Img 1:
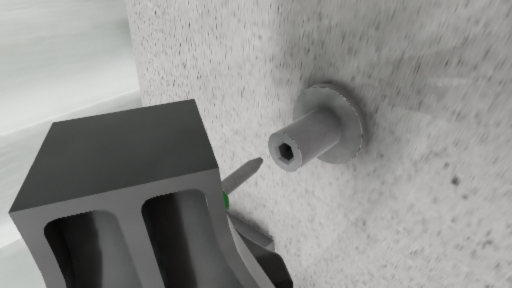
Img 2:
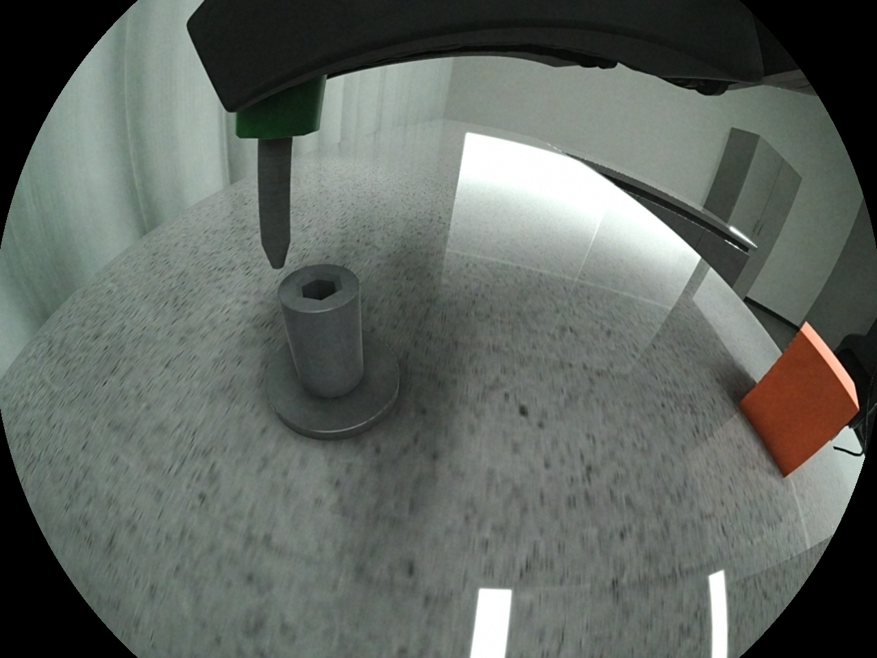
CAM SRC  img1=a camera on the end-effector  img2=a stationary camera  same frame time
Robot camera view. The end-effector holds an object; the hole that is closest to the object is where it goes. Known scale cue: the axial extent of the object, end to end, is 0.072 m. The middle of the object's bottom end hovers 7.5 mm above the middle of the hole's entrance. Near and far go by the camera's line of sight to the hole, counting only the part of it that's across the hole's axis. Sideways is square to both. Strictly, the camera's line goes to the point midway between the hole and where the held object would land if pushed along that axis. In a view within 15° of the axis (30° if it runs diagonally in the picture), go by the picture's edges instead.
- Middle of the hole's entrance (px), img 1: (283, 152)
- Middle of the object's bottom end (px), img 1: (261, 159)
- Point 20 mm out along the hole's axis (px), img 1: (255, 170)
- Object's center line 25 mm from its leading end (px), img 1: (227, 186)
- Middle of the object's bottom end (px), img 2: (277, 266)
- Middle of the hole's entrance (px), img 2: (318, 284)
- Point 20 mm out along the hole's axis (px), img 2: (312, 211)
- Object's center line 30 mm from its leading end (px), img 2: (275, 140)
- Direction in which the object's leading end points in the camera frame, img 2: [-0.23, 0.70, 0.67]
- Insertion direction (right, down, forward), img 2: [-0.14, 0.74, 0.66]
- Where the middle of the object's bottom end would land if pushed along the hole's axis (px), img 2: (282, 291)
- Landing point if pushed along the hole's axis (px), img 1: (271, 153)
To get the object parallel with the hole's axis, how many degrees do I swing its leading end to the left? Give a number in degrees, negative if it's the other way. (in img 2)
-4
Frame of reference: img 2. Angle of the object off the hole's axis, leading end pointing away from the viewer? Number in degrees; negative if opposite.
4
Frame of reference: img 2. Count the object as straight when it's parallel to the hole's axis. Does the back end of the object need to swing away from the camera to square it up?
Yes
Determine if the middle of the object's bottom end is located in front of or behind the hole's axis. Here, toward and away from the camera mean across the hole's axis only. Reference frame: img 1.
Behind
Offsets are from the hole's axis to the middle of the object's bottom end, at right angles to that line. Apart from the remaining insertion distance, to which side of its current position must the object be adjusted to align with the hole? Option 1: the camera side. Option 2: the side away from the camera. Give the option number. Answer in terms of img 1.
1
